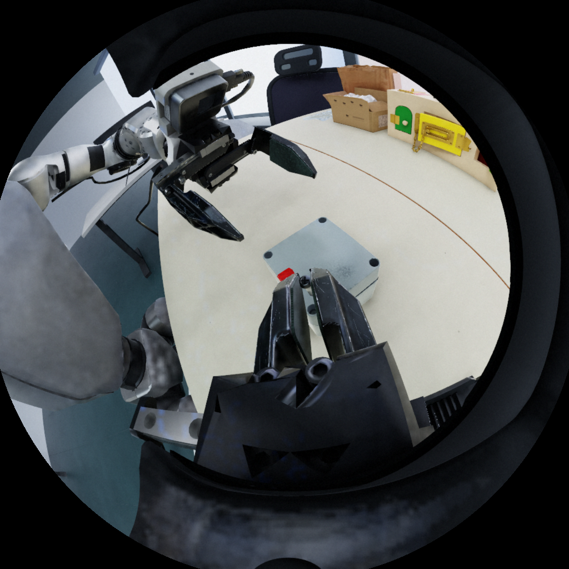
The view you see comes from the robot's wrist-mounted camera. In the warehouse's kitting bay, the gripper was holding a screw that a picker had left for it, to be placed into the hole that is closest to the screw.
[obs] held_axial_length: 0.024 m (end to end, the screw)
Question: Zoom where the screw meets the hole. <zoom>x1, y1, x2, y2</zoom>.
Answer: <zoom>270, 240, 370, 340</zoom>
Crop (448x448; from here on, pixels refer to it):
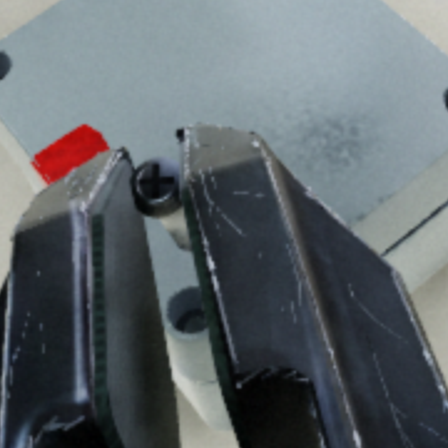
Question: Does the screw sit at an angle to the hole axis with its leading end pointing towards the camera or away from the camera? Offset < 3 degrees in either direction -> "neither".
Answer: Away
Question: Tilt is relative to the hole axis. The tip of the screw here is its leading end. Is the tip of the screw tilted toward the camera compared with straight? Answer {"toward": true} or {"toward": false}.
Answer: {"toward": false}
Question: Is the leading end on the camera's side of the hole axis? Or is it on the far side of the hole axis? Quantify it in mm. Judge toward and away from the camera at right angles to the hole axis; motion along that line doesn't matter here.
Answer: Camera's side, 1.1 mm
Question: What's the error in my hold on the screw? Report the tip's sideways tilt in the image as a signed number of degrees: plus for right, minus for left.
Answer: 5.5°
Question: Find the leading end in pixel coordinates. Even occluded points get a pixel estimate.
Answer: (191, 239)
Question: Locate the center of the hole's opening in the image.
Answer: (191, 309)
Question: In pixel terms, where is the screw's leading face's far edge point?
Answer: (187, 225)
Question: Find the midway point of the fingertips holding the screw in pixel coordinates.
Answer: (155, 153)
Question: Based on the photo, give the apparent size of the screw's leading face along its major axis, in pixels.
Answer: 31 px
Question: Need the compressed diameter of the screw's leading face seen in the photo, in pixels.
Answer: 29 px
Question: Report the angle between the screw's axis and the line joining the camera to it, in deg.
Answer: 18.9 degrees
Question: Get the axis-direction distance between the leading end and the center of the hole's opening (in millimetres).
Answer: 25.7 mm
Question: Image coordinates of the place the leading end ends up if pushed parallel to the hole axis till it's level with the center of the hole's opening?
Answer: (210, 310)
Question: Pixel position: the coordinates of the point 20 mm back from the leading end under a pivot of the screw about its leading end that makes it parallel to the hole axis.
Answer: (171, 163)
